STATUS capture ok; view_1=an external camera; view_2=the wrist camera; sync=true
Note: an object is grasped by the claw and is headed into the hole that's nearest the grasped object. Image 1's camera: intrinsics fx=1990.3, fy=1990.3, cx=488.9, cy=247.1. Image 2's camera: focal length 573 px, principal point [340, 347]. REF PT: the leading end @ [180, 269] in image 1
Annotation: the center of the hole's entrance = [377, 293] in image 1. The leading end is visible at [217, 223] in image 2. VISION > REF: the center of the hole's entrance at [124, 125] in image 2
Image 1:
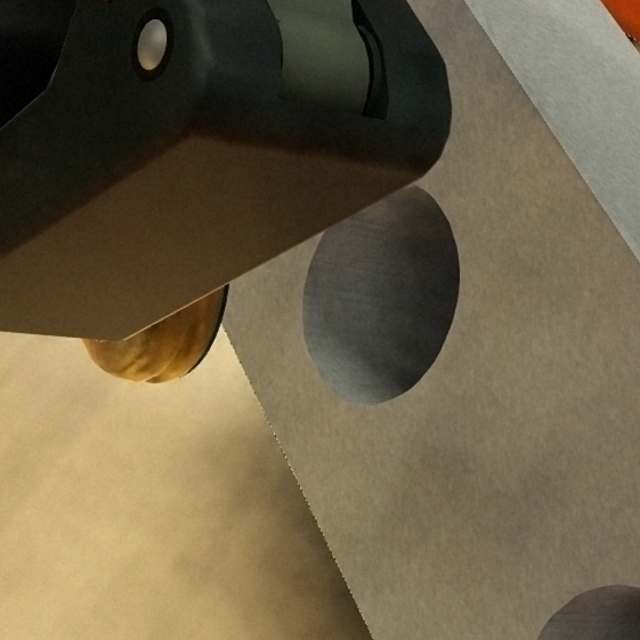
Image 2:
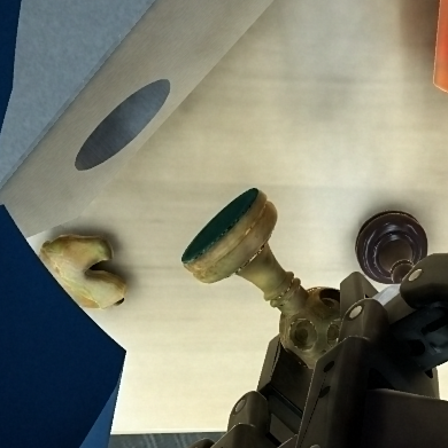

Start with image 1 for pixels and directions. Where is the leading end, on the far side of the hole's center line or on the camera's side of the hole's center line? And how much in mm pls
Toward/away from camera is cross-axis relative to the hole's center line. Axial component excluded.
Far side, 2.5 mm
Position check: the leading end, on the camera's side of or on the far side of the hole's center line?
Far side
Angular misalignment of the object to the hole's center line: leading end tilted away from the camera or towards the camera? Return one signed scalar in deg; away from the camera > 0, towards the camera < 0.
-8.8
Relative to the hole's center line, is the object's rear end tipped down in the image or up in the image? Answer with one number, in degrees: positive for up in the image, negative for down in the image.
-5.8
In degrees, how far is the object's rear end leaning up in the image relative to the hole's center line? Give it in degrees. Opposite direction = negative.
-5.8
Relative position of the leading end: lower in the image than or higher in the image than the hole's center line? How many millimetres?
Lower, 1.5 mm
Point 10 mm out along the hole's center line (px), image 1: [326, 284]
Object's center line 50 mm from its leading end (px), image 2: [329, 338]
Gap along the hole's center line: 34.0 mm
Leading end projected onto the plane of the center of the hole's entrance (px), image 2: [126, 128]
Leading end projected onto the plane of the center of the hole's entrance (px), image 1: [365, 301]
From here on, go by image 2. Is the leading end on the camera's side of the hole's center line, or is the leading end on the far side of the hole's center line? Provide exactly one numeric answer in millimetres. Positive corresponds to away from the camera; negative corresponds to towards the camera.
+2.9
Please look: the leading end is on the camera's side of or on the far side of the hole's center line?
Far side
